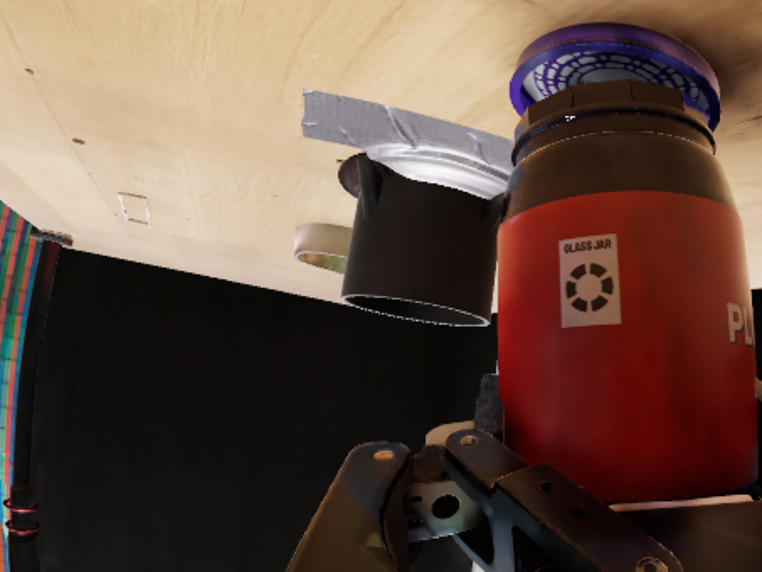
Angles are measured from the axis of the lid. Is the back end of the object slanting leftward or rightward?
It slants rightward.
